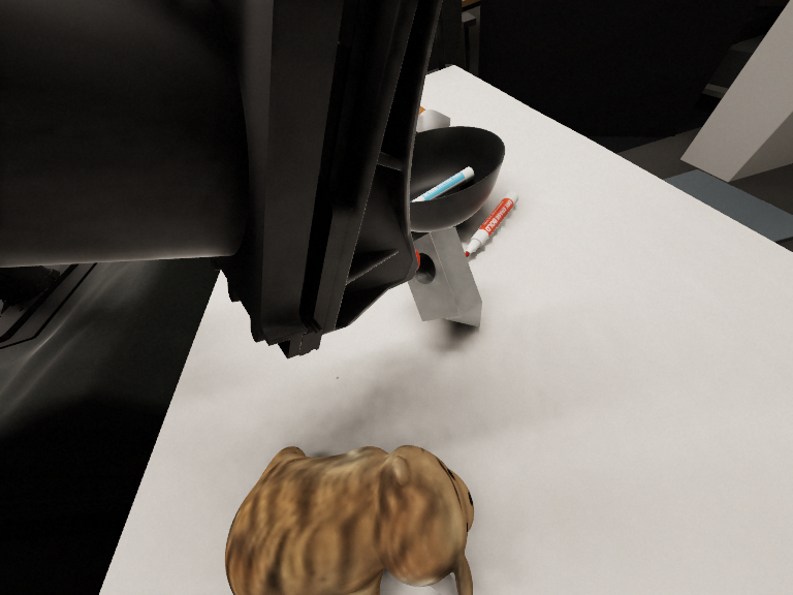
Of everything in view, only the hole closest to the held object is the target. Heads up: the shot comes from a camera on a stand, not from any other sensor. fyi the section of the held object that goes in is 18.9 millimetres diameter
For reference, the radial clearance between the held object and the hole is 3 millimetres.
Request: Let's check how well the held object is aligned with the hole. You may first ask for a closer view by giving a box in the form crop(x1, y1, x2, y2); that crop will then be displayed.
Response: crop(380, 160, 510, 290)
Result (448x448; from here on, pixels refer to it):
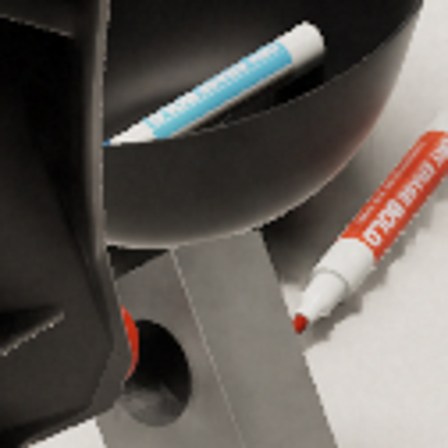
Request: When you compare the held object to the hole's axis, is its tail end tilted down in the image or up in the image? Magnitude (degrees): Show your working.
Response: Leading end at [107, 339]
10 mm back along its center line: [71, 350]
If it were straight, that would be at [71, 350]
The difference has a component of 0.2 px down in the image
At about 5.36 px/mm, that's 0.2 / 5.36 = 0.0 mm
Its tail end leans asin(0.0 / 10) = 0° that way
=> 0°
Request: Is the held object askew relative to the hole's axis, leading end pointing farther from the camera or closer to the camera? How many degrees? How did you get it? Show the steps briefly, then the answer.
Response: Leading end at [107, 339]
10 mm back along its center line: [71, 350]
If it were straight, that would be at [71, 350]
The difference has a component of 0.2 px farther from the camera
At about 3.55 px/mm, that's 0.2 / 3.55 = 0.1 mm
Its tail end leans asin(0.1 / 10) = 1° that way, so its leading end points closer to the camera
=> Closer, 1°
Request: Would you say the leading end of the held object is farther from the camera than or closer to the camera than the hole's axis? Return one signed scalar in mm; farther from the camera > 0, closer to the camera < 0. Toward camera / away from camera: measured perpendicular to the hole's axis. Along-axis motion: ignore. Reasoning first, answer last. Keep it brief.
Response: Leading end at [107, 339], hole at [147, 374]
Gap along the axis ≈ 21.9 mm
Pushed straight in, it lands at [178, 318]
Its miss has a component of 46.3 px closer to the camera
Scale that way ≈ 3.43 px/mm
Offset = 46.3 / 3.43 = 13.5 mm
=> -13.5
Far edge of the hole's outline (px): [110, 385]
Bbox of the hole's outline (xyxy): [107, 319, 191, 427]
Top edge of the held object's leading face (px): [94, 297]
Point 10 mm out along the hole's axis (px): [117, 384]
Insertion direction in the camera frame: [0.73, -0.30, 0.62]
